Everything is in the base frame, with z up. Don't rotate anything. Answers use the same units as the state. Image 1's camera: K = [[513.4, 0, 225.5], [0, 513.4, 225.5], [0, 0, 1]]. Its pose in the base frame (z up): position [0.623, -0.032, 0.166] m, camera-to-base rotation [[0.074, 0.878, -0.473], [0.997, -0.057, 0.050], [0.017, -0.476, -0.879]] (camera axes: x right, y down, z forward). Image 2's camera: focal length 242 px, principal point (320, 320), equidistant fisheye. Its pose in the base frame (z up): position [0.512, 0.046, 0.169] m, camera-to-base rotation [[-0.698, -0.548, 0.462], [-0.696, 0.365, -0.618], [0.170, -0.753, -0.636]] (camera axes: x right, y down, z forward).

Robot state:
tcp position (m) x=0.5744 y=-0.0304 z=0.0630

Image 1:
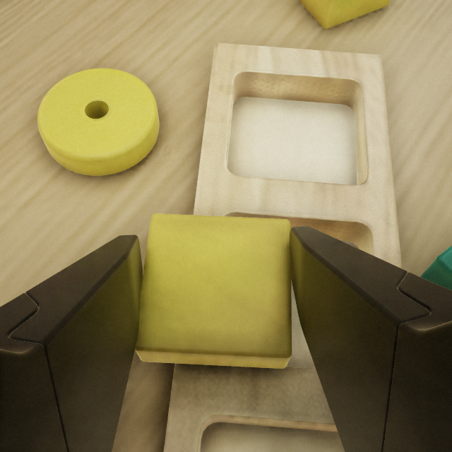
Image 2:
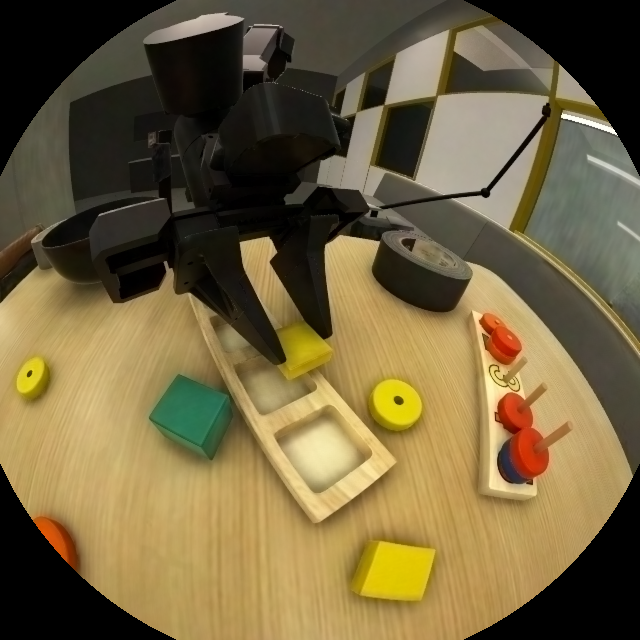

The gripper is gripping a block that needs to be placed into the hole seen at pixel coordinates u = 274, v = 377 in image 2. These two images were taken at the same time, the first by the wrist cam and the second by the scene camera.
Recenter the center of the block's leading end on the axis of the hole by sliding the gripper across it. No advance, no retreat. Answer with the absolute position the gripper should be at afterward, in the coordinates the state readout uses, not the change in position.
x=0.5707 y=-0.0110 z=0.0630

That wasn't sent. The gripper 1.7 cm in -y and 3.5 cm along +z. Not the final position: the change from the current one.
x=0.0000 y=-0.0170 z=0.0350
